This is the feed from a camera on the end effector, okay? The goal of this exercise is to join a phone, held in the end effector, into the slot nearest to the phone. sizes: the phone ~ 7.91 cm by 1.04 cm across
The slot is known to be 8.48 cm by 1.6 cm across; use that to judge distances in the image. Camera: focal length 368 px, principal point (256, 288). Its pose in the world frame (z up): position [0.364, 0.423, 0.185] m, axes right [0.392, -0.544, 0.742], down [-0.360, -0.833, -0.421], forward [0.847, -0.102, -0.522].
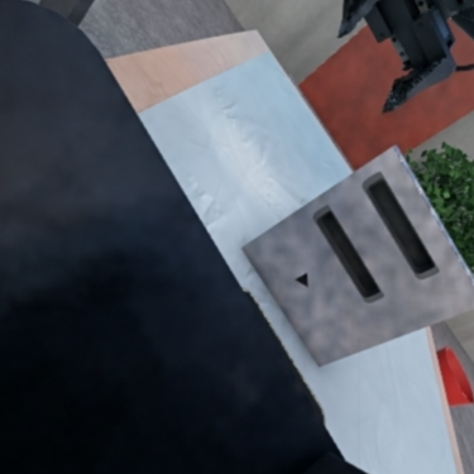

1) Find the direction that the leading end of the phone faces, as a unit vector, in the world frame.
[1.00, -0.06, -0.03]
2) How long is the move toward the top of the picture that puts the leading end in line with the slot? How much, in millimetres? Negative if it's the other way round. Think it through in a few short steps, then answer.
Leading end at (281, 354), slot at (347, 255)
Gap along the axis ≈ 170.6 mm
Pushed straight in, it lands at (346, 255)
Its miss has a component of 0.4 px toward the top of the picture
Scale that way ≈ 1.09 px/mm
Offset = 0.4 / 1.09 = 0.4 mm
So: -0.4
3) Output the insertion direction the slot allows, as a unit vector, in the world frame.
[1.00, 0.00, 0.00]
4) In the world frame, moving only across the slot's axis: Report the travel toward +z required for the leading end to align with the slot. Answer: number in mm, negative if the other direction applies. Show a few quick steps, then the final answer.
Move to the right ≈ 1.6 mm, along [0.00, -0.59, 0.81]
Move toward the bottom of the picture ≈ 0.3 mm, along [0.00, -0.81, -0.59]
z: 1.6 × 0.81 + 0.3 × -0.59 = 1.1 mm
So: 1.1
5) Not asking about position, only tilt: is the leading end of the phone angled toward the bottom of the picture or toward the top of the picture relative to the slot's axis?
down
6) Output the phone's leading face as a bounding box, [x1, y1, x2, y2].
[236, 288, 326, 416]
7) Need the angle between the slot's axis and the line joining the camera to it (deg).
19°
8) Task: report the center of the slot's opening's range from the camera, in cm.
33.6 cm
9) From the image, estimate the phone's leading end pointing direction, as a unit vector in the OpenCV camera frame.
[0.40, -0.30, 0.87]
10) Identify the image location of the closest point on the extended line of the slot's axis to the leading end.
(284, 355)
